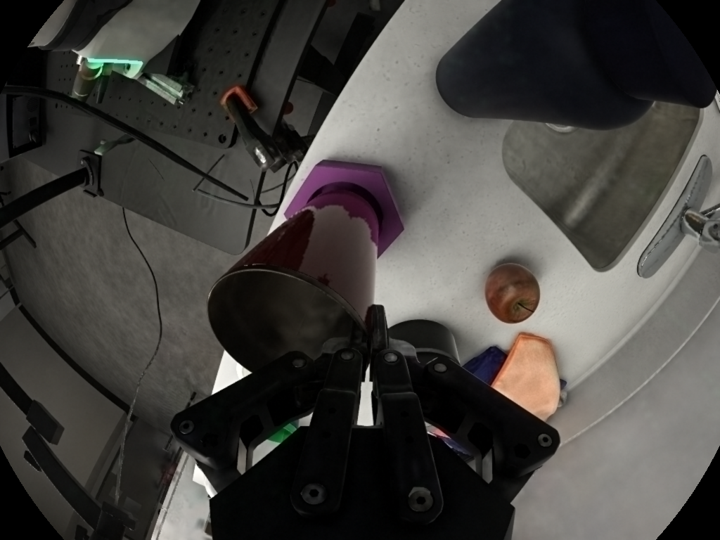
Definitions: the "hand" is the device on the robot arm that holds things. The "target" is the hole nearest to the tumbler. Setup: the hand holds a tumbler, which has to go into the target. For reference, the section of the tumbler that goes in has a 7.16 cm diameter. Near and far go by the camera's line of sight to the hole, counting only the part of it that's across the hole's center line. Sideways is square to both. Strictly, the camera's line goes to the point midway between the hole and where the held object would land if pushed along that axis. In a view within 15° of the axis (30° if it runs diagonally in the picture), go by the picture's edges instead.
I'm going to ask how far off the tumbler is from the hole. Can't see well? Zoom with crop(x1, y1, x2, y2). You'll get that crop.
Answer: crop(190, 140, 430, 380)
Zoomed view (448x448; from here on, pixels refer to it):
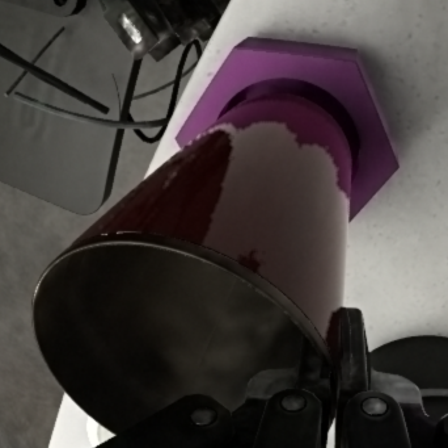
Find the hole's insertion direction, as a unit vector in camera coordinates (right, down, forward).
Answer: [0.08, -0.51, 0.85]
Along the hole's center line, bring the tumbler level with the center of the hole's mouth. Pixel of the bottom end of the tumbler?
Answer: (282, 157)
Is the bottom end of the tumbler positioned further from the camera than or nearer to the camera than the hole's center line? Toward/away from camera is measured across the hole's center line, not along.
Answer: Further
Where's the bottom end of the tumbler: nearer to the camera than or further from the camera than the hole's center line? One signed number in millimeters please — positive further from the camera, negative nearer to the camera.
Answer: +3
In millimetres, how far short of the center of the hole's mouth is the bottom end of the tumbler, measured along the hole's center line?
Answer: 4 mm
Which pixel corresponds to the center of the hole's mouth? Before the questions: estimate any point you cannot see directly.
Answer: (284, 151)
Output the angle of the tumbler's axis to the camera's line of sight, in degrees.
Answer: 26.8
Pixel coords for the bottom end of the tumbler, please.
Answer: (280, 160)
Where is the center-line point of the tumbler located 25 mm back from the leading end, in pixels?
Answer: (269, 183)
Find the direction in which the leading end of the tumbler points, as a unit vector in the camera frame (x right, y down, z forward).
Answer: [0.15, -0.54, 0.83]
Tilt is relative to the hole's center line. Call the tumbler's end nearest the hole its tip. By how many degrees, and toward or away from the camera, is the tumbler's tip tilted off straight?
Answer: 3.2 degrees, toward the camera.
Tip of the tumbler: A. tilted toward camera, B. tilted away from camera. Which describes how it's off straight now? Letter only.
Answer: A
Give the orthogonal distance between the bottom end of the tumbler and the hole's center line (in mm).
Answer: 3
